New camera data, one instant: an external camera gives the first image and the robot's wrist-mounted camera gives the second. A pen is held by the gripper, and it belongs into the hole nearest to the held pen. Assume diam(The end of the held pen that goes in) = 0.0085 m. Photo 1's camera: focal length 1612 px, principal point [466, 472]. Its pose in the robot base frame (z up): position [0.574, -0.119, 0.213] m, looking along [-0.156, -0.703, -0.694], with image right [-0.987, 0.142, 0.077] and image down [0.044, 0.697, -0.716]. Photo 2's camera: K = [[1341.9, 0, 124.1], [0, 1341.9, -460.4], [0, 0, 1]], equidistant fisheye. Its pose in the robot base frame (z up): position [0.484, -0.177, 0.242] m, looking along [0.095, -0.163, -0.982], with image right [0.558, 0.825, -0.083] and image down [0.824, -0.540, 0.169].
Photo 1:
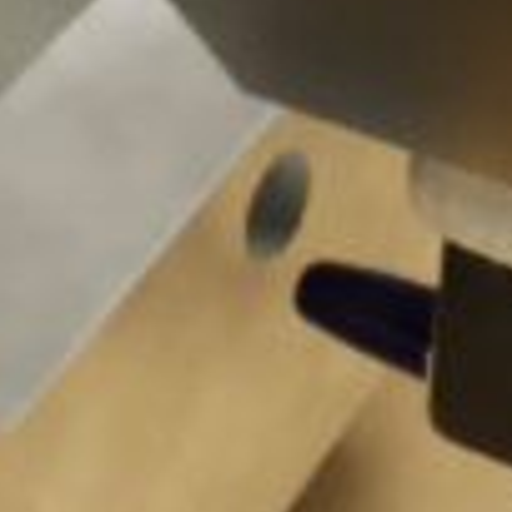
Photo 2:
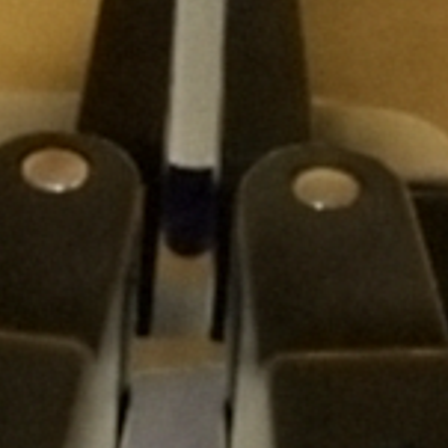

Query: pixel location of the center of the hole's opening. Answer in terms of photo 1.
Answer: [278, 206]
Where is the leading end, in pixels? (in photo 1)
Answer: [302, 284]
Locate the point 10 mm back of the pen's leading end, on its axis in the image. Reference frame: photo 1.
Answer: [399, 322]
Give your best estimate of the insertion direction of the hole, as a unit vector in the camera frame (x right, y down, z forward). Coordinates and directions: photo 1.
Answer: [-0.88, -0.38, 0.29]
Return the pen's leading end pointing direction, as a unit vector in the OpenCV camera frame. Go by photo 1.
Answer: [-0.88, -0.37, 0.28]
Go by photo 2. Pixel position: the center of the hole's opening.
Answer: [166, 307]
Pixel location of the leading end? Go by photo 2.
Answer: [188, 250]
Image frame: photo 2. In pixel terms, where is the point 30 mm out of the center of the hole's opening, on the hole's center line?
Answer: [183, 86]
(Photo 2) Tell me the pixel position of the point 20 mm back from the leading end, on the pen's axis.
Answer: [197, 106]
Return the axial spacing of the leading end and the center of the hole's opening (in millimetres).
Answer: 3.6
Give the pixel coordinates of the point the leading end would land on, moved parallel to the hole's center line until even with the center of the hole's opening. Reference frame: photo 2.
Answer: [186, 273]
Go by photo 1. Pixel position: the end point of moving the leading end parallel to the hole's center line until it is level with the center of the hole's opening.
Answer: [268, 270]
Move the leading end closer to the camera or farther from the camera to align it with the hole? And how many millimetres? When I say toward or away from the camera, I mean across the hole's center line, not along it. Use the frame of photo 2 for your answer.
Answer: 6.0 mm closer
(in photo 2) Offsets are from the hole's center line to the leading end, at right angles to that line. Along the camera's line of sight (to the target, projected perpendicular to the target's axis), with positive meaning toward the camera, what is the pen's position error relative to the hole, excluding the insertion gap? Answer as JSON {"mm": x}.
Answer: {"mm": -6.0}
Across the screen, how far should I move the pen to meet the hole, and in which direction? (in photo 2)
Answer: 1.8 mm to the left
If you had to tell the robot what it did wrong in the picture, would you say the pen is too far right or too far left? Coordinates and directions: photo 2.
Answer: I'd say it's too far right.
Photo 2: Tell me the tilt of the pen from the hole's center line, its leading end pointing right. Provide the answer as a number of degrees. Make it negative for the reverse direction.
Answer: +1
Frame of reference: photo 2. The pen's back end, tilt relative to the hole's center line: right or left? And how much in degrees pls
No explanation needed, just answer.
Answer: 1° left
